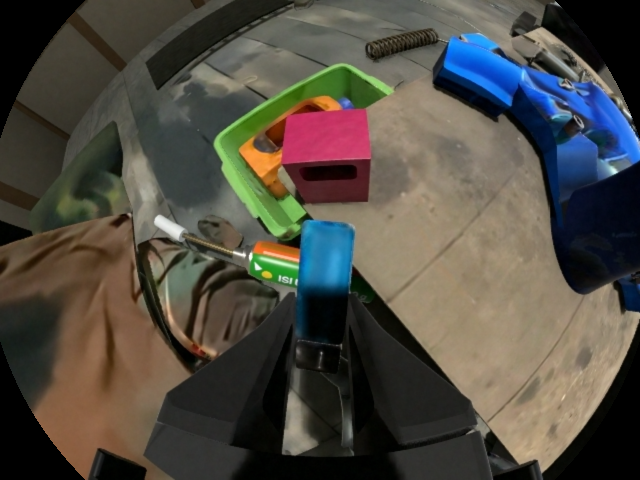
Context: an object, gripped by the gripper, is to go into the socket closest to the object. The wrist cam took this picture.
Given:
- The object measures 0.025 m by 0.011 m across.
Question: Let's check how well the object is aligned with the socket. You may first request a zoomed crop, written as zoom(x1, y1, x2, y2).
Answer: zoom(230, 100, 600, 470)
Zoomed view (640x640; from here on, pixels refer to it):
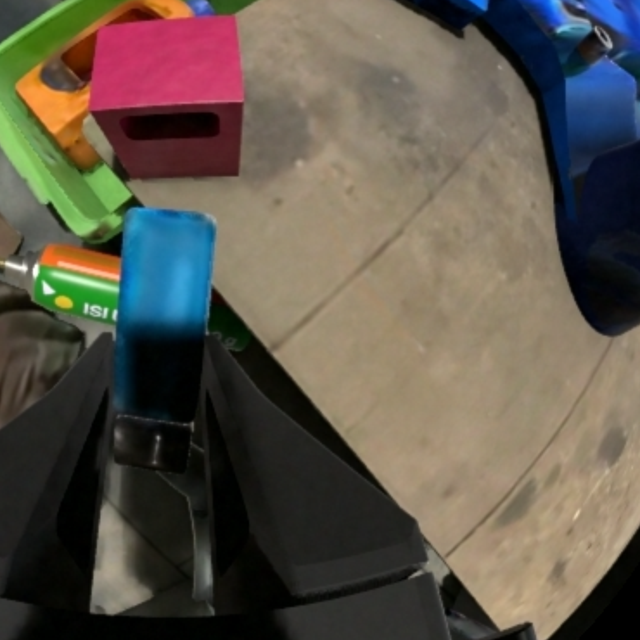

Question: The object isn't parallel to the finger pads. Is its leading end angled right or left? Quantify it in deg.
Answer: Right, 4.1°

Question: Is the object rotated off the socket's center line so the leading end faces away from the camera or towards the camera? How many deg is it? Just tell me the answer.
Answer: Towards, 12.8°

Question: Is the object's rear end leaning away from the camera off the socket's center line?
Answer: Yes

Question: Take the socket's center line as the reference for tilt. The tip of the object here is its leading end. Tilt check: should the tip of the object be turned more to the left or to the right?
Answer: left

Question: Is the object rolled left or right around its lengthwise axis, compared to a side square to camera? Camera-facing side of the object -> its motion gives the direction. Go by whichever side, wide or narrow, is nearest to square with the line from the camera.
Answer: Left

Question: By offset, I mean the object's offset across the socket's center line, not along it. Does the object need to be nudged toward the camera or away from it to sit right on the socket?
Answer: Away from it

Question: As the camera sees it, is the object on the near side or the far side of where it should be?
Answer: the near side

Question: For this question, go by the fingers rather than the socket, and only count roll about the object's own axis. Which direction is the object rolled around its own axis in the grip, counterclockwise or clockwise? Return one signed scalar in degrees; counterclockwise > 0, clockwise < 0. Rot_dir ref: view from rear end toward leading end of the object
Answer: +8.3

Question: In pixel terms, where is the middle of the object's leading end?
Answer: (172, 210)

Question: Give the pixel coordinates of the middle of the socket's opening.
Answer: (170, 126)

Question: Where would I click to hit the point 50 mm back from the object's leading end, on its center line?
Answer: (156, 385)

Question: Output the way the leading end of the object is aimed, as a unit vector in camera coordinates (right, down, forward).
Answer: [0.09, -1.00, -0.01]

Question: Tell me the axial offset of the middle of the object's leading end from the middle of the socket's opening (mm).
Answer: 28.1 mm

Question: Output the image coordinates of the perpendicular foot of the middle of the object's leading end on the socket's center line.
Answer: (169, 214)

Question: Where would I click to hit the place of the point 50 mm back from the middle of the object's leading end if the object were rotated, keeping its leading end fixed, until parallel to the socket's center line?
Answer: (168, 396)
